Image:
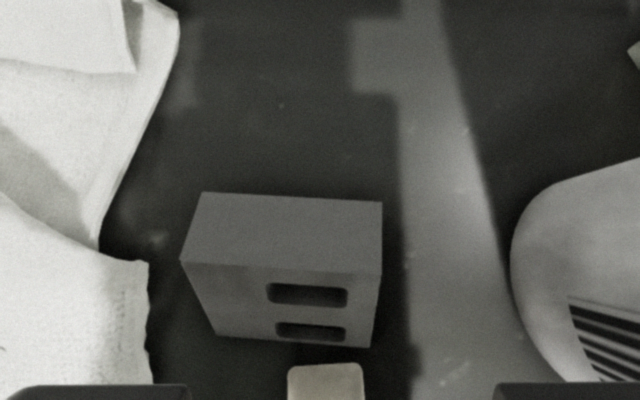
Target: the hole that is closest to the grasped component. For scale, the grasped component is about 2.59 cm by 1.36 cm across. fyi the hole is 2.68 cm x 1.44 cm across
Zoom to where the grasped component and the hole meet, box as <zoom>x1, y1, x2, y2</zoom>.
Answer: <zoom>210, 180, 430, 400</zoom>
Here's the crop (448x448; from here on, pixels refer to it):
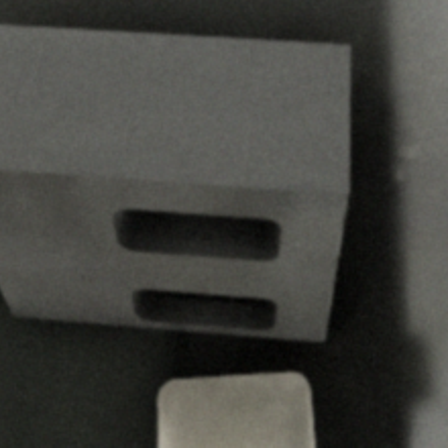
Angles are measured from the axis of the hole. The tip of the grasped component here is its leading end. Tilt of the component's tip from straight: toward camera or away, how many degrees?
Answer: Toward, 9°
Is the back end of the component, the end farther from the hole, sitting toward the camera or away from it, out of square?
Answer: Away from it
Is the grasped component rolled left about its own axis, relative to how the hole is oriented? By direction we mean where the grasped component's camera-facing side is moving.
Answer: Yes
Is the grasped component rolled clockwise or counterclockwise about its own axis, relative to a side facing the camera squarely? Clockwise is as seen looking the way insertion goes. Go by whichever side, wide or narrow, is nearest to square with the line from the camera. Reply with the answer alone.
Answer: Counterclockwise
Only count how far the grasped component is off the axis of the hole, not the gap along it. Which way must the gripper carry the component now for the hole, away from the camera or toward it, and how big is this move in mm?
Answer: Away from the camera, 3.4 mm.
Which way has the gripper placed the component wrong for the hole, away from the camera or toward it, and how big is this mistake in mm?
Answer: Toward the camera, 3.4 mm.
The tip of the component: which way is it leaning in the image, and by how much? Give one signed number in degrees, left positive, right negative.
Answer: 9°
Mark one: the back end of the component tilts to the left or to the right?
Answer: right
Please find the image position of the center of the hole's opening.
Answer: (204, 310)
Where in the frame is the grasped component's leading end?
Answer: (234, 379)
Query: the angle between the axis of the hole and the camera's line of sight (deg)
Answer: 67°
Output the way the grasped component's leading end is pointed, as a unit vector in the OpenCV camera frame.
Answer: [-0.05, -0.86, 0.51]
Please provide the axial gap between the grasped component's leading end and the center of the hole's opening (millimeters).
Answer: 13.1 mm
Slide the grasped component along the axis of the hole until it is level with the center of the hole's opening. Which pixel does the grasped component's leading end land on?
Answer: (241, 306)
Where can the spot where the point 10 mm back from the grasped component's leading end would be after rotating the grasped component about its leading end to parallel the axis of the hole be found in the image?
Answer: (229, 440)
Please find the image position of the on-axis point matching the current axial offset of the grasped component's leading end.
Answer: (196, 381)
